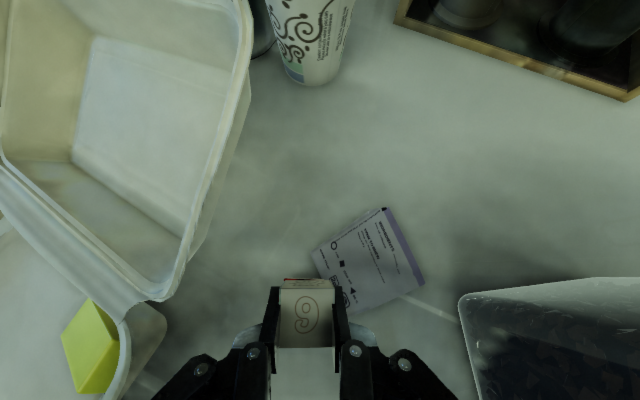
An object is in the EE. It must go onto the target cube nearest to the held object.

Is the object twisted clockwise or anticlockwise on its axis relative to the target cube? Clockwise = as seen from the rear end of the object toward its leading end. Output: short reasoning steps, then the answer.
Across its leading end, its midline runs from [284, 303] to [330, 303]
Matched to the target cube, that would run from [284, 303] to [330, 304]
So it's rolled about 2° anticlockwise
Answer: anticlockwise
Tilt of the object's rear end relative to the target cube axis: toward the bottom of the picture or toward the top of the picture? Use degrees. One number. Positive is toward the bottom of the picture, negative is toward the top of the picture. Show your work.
Leading end at [307, 303]
30 mm back along its center line: [306, 317]
If it were straight, that would be at [305, 311]
The difference has a component of 6.6 px toward the bottom of the picture
At about 2.08 px/mm, that's 6.6 / 2.08 = 3.2 mm
Its rear end leans asin(3.2 / 30) = 6° that way, so its leading end points toward the top of the picture
Answer: 6
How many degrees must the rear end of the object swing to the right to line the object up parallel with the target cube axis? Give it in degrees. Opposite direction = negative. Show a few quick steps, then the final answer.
Leading end at [307, 303]
30 mm back along its center line: [306, 317]
If it were straight, that would be at [305, 311]
The difference has a component of 1.4 px to the right
At about 1.9 px/mm, that's 1.4 / 1.9 = 0.7 mm
Its rear end leans asin(0.7 / 30) = 1° that way, so its leading end points to the left
Answer: -1
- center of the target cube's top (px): [303, 302]
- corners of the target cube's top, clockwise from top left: [283, 278], [325, 279], [324, 327], [280, 325]
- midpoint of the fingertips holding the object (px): [307, 297]
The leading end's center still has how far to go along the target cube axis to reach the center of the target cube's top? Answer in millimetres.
Hard to tell when looking along the axis: probably 0 to 18 mm. A side view would settle it.
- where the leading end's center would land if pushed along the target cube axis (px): [307, 302]
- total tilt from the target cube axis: 6°
